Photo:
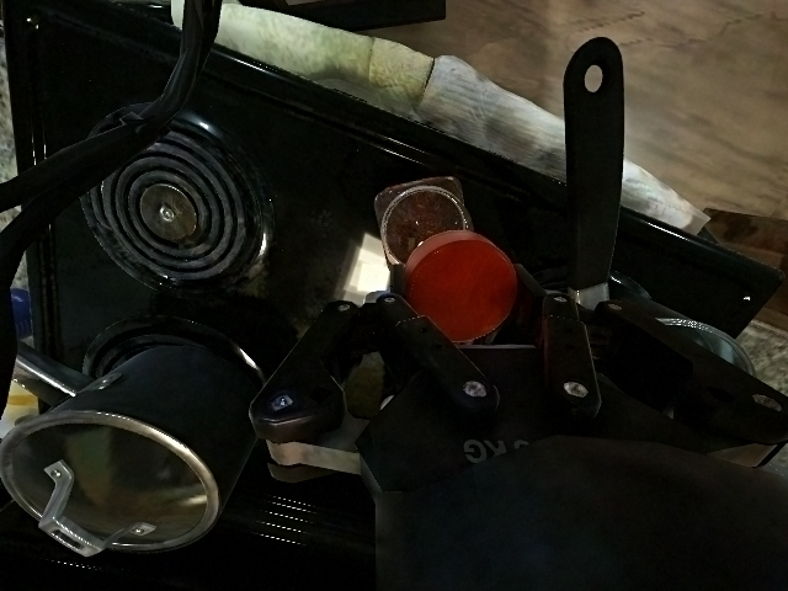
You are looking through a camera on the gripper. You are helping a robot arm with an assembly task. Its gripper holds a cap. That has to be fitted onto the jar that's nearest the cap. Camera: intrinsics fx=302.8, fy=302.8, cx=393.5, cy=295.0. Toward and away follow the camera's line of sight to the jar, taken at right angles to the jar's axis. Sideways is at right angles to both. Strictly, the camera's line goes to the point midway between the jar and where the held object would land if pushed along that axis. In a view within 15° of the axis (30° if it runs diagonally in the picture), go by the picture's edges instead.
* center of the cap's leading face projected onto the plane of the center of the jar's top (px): [450, 275]
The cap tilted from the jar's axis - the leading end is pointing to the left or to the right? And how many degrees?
0 deg
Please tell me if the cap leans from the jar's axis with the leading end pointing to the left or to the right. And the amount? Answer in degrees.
0 deg
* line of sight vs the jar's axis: 12 deg
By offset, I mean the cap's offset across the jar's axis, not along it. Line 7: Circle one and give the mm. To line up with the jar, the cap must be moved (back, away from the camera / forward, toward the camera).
Forward, toward the camera, 25.7 mm
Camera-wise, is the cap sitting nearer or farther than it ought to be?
farther
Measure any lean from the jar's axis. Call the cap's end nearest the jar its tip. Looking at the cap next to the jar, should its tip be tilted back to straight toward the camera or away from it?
Its tip should be tilted back away from the camera.
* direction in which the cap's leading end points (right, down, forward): [-0.04, -0.42, 0.91]
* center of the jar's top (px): [428, 238]
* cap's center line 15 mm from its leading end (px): [459, 290]
